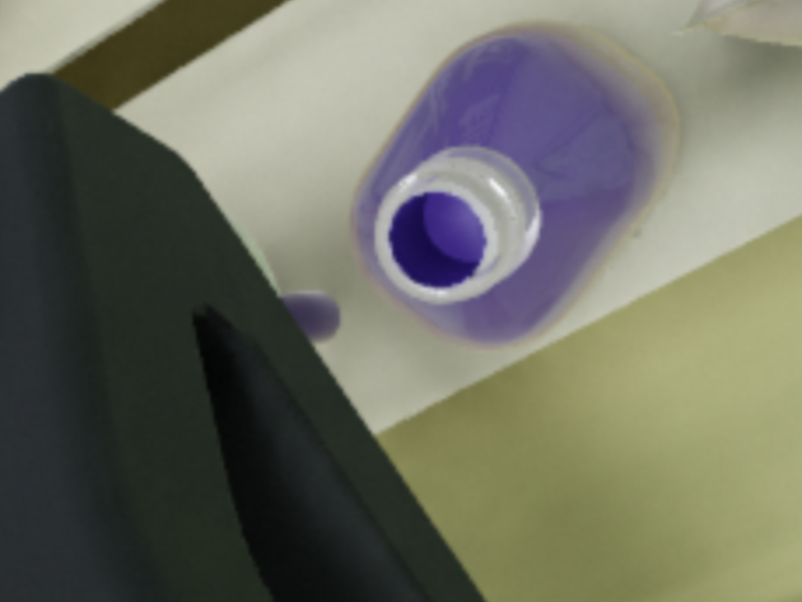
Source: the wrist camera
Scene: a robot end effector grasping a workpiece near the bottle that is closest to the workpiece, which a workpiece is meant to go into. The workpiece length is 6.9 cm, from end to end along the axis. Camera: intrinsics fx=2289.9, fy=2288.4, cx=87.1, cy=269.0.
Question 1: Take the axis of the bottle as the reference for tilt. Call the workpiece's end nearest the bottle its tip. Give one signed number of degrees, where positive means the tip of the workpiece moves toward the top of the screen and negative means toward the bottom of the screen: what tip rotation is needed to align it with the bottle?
10

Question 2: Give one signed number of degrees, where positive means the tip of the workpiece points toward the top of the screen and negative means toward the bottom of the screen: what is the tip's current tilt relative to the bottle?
-10

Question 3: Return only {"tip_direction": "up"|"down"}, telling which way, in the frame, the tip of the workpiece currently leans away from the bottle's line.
{"tip_direction": "down"}

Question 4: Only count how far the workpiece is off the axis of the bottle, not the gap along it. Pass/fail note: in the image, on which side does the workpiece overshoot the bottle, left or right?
Right

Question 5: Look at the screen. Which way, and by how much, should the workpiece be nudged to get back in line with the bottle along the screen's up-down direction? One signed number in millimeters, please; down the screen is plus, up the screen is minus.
+3.4 mm

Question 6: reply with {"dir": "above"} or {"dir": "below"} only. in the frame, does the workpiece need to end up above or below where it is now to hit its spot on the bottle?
{"dir": "below"}

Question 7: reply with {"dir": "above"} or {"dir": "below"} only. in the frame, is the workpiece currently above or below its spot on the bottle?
{"dir": "above"}
